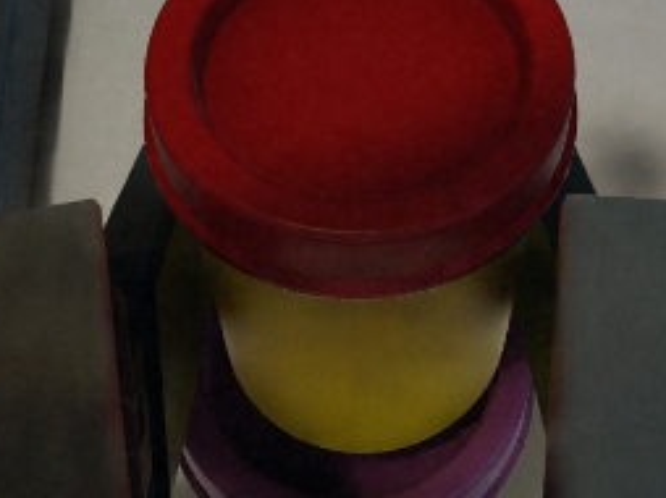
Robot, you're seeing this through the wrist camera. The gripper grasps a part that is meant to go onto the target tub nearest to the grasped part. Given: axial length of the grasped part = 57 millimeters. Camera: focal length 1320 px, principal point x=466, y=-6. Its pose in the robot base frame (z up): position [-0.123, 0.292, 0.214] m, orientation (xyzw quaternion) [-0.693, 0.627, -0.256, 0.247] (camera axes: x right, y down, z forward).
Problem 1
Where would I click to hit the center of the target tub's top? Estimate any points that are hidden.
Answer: x=350, y=349
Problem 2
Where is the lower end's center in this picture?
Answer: x=367, y=320
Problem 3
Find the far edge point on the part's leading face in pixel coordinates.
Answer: x=362, y=201
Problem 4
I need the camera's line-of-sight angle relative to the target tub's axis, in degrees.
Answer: 26.6 degrees
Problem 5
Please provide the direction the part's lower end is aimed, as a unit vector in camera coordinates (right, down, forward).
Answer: [-0.05, 0.65, 0.76]
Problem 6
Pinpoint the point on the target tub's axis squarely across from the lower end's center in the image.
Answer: x=350, y=343
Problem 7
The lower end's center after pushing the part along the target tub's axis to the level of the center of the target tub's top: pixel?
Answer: x=367, y=325
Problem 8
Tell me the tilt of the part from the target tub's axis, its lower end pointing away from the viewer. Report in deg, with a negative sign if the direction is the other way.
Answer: +1.1
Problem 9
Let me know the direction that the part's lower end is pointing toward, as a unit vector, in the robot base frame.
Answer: [0.02, 0.01, -1.00]
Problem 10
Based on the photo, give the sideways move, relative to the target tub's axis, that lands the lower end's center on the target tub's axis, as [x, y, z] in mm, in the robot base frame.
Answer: [-3.5, 1.6, 0.0]
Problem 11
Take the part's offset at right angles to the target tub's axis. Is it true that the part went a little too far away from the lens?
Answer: Yes
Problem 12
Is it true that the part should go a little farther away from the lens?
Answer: No
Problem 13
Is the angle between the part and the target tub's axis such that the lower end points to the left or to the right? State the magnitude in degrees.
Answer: left, 0.1 degrees
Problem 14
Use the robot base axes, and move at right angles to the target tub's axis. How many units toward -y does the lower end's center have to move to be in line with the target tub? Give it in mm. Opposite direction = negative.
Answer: -1.6
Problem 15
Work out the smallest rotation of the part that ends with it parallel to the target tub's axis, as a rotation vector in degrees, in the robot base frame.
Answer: [0, 1, 0]
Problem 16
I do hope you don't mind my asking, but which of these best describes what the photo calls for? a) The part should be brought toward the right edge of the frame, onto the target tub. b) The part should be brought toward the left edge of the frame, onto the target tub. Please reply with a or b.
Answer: b
